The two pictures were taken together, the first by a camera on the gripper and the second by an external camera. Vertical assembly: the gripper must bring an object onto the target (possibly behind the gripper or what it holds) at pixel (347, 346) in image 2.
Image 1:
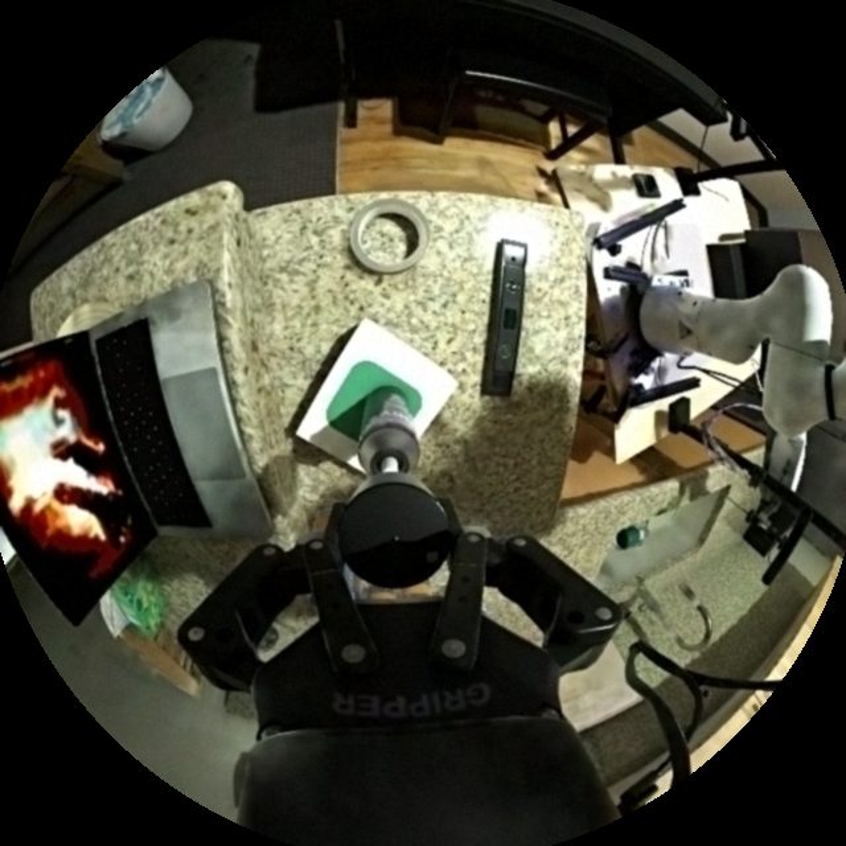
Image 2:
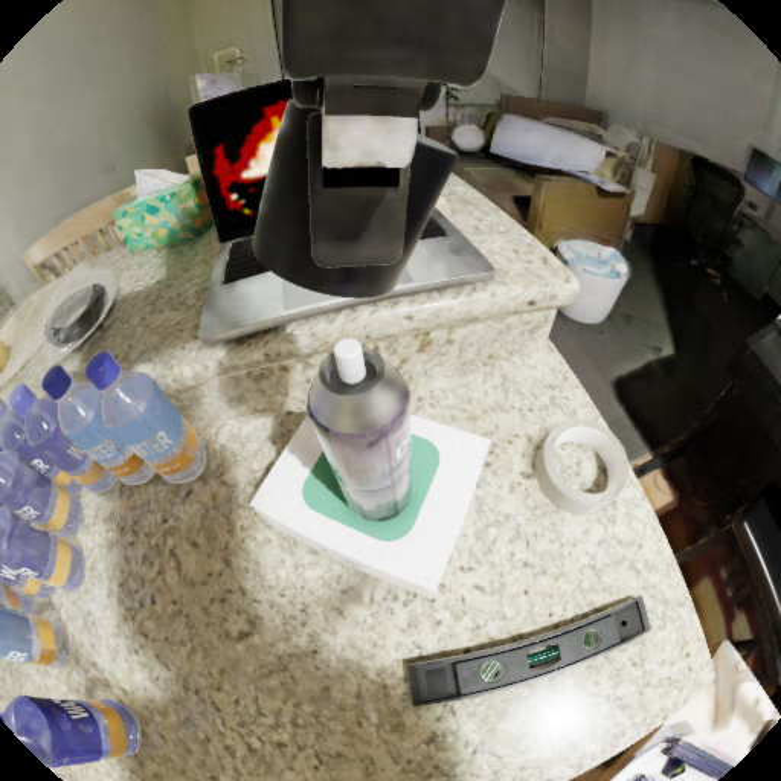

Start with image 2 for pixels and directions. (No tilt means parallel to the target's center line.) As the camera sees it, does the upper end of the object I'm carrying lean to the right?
Yes
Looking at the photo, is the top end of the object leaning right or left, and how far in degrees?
Right, 25.0°
